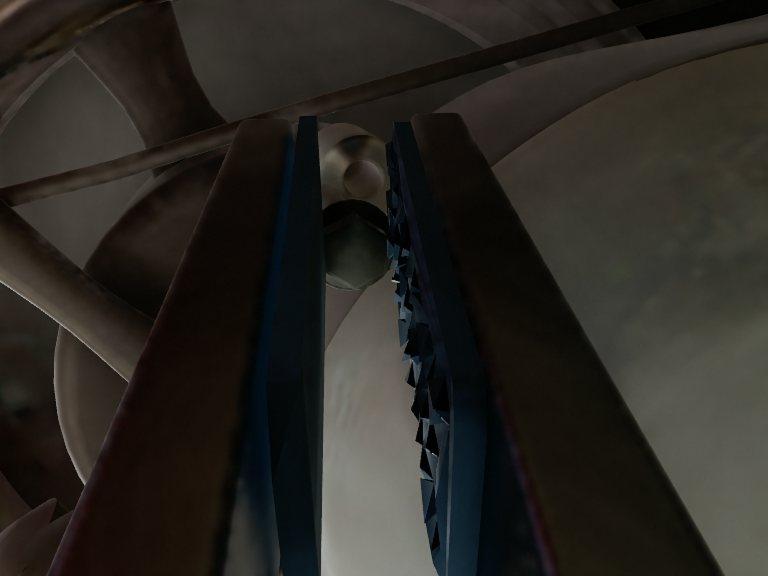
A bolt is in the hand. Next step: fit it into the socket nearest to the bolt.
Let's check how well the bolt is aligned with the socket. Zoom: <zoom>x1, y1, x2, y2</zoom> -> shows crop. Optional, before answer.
<zoom>240, 120, 420, 300</zoom>
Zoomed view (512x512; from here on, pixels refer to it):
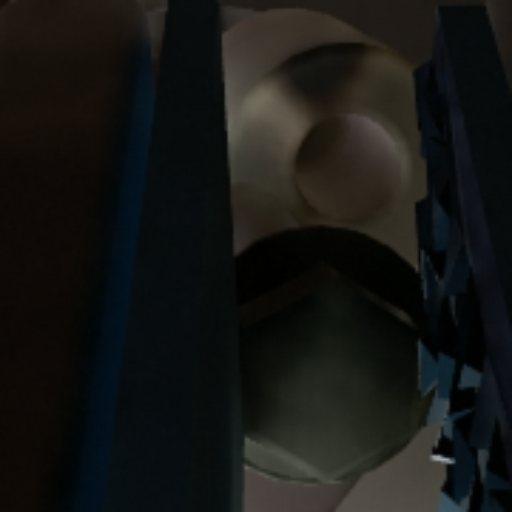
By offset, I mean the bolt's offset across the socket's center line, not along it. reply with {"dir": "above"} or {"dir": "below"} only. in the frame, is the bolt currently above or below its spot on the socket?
{"dir": "below"}
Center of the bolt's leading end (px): (240, 229)
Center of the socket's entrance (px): (349, 169)
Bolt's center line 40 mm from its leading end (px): (332, 385)
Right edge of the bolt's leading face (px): (289, 228)
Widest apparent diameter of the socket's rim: 108 px
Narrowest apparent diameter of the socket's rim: 104 px
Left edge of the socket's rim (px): (295, 170)
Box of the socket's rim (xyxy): [296, 115, 401, 221]
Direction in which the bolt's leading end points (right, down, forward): [-0.17, -0.28, 0.95]
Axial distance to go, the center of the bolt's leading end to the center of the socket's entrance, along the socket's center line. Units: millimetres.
Can't tell exactly from nearly end-on: roughly 0 to 4 mm. A look from the side would help.
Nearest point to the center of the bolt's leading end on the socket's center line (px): (349, 169)
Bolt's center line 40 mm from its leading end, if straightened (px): (335, 389)
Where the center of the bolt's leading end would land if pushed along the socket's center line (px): (239, 229)
